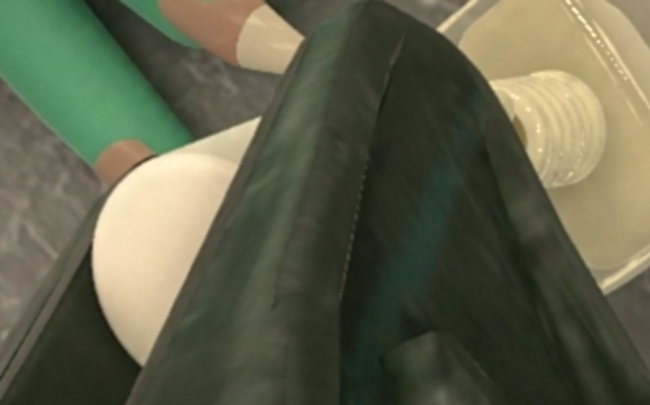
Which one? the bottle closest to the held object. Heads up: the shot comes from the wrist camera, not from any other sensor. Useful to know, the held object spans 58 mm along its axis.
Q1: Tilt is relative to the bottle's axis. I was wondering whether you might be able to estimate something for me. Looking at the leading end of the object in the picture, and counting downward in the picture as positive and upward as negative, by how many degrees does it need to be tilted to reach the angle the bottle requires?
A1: +8.6°
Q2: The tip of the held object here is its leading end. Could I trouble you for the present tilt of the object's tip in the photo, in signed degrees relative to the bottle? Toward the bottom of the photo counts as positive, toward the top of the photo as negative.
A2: -8.6°
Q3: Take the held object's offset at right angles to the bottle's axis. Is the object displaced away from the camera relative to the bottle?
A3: No
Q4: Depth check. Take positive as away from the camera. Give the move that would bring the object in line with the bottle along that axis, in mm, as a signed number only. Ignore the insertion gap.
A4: +3
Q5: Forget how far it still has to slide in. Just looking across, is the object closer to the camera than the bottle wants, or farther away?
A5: closer
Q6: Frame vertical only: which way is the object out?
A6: Toward the top
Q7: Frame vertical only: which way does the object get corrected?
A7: Toward the bottom
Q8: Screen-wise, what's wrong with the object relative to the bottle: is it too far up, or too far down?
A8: It's too far up on the screen.
